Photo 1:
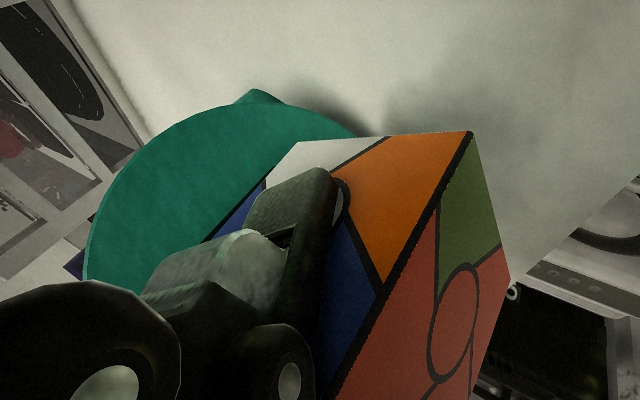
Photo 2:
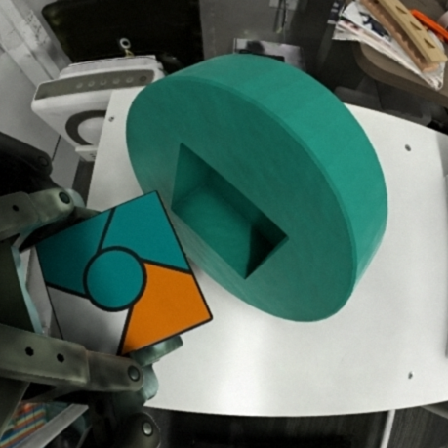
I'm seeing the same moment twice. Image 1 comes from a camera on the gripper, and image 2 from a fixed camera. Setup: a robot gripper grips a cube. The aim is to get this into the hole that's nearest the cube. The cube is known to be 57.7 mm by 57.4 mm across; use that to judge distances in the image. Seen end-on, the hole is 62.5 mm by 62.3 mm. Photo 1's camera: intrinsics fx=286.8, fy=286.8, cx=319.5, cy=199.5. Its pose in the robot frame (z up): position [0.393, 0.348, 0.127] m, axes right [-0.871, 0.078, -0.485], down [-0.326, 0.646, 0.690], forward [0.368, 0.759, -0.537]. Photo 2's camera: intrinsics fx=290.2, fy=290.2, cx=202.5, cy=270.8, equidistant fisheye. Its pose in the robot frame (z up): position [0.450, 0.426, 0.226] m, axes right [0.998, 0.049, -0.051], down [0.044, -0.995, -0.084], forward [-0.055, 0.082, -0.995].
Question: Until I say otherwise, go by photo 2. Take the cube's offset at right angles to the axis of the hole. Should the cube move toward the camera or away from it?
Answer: toward

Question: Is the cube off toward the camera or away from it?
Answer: away

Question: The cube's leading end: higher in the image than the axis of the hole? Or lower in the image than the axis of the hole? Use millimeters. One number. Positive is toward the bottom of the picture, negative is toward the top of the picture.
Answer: 6

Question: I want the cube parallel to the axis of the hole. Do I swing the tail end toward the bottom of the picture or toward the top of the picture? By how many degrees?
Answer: Down, 20°

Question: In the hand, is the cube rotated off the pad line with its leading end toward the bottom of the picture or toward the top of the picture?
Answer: Down

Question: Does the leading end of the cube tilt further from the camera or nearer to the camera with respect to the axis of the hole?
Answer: Nearer

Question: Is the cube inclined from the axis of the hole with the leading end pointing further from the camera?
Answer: No

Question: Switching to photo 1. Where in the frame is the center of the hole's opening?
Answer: [279, 261]

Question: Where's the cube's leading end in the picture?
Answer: [293, 254]

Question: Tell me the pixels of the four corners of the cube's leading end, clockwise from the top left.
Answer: [296, 140], [365, 239], [291, 359], [171, 281]

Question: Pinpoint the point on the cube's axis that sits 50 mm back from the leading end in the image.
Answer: [422, 308]

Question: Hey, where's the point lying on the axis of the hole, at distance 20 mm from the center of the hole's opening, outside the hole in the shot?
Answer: [290, 269]

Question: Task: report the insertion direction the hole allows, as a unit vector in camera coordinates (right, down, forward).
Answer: [-0.35, 0.05, 0.94]

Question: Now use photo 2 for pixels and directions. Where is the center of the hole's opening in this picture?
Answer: [217, 220]

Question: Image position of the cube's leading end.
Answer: [184, 266]

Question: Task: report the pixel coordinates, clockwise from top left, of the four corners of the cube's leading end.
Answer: [157, 188], [214, 319], [205, 324], [166, 234]

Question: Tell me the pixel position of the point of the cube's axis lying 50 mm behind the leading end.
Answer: [89, 306]

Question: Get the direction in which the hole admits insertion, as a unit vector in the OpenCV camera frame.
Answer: [0.68, -0.66, 0.32]

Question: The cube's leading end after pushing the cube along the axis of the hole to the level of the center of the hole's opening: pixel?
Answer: [223, 230]

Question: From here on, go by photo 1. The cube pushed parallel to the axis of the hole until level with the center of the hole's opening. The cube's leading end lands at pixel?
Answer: [277, 246]
